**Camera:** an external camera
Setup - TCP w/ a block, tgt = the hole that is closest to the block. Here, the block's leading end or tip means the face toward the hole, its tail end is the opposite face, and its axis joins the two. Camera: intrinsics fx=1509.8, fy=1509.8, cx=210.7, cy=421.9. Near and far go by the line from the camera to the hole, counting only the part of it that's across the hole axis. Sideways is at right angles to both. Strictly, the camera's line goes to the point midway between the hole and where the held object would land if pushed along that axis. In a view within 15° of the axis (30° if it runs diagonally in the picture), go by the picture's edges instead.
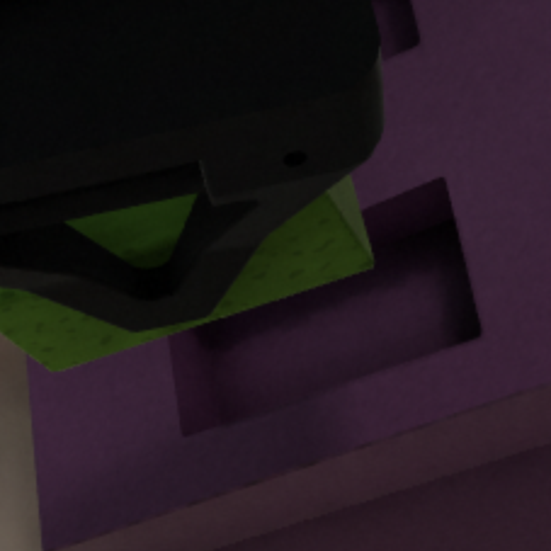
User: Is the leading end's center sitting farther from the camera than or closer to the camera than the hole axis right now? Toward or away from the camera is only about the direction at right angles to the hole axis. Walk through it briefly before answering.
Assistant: Leading end at (195, 256), hole at (310, 313)
Gap along the axis ≈ 40.7 mm
Pushed straight in, it lands at (311, 327)
Its miss has a component of 7.8 px closer to the camera
Scale that way ≈ 4.17 px/mm
Offset = 7.8 / 4.17 = 1.9 mm
So: closer
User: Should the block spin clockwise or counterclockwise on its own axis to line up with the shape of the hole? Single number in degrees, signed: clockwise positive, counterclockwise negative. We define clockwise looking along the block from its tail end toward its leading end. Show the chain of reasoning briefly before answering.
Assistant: Across its leading end, its midline runs from (41, 312) to (359, 196)
Matched to the hole, that would run from (40, 303) to (361, 205)
So it's rolled about 3° counterclockwise
So: 3
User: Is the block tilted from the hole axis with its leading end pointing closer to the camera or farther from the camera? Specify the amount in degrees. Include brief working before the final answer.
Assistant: Leading end at (195, 256)
10 mm back along its center line: (171, 230)
If it were straight, that would be at (162, 235)
The difference has a component of 5.0 px closer to the camera
At about 4.46 px/mm, that's 5.0 / 4.46 = 1.1 mm
Its tail end leans asin(1.1 / 10) = 6° that way, so its leading end points farther from the camera
So: 6 degrees farther
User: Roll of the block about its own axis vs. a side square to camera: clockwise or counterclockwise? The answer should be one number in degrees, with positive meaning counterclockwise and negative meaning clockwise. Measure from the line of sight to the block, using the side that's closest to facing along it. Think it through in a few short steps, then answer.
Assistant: Across its leading end, its midline runs from (41, 312) to (359, 196)
Square to the camera, that would run from (67, 374) to (325, 135)
So it's rolled about 27° clockwise
So: -27
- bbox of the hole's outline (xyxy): [162, 173, 482, 444]
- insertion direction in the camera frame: [0.55, 0.25, 0.80]
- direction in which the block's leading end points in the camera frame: [0.38, 0.33, 0.86]
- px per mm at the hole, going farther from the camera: 4.2
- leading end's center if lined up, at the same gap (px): (194, 241)
